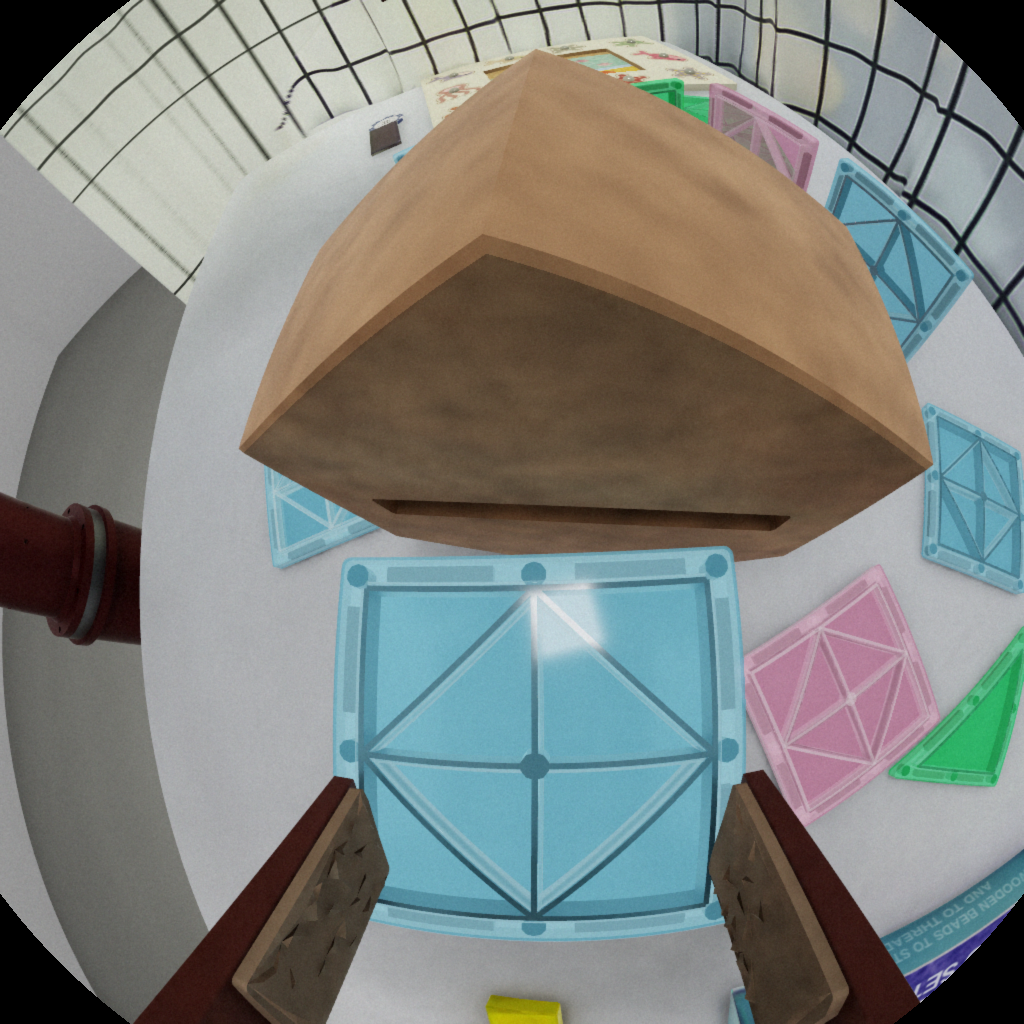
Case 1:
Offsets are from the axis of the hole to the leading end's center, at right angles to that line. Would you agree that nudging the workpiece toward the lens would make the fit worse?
No
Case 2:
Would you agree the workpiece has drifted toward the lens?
No
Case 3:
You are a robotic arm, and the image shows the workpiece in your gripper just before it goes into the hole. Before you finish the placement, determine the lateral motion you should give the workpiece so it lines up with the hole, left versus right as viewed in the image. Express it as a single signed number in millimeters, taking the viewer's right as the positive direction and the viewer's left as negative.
+7 mm
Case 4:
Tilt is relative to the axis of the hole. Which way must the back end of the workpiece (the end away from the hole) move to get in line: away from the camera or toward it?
Away from the camera
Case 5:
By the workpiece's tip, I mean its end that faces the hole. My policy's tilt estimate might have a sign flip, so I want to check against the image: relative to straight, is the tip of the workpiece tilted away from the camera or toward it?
The tip is tilted away from the camera.
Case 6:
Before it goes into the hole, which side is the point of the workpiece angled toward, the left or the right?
It's angled toward the left.
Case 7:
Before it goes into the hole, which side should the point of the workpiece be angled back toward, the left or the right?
It should be angled back toward the right.
